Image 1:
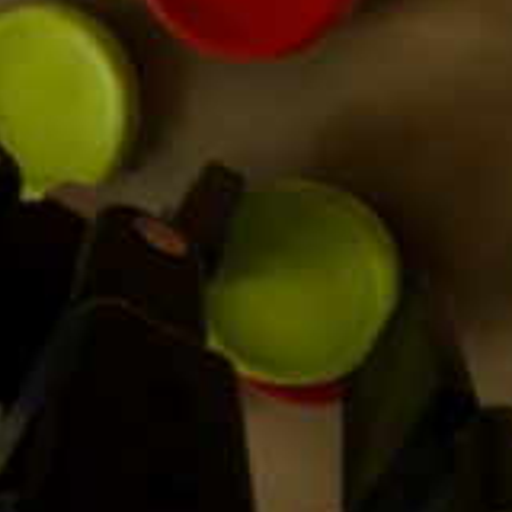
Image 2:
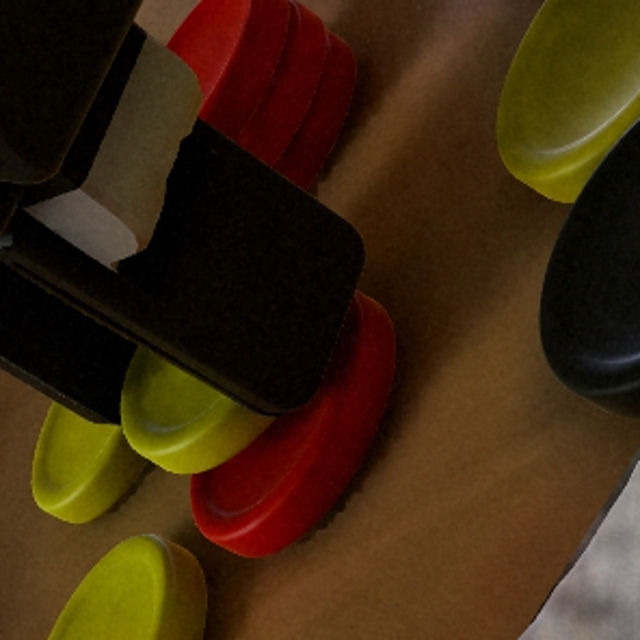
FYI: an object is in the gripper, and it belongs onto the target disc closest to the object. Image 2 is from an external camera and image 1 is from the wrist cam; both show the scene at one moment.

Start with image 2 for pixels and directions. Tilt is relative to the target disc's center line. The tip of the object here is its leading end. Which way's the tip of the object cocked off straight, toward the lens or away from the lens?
Away

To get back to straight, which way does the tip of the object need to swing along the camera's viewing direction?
Toward the camera

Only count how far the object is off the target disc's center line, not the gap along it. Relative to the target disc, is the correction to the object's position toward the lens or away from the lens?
Toward the lens

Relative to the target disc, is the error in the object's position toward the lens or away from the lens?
Away from the lens

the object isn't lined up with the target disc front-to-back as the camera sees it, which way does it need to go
forward, toward the camera

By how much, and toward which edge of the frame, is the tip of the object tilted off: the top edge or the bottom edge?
4° toward the bottom edge

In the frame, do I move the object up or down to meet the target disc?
down
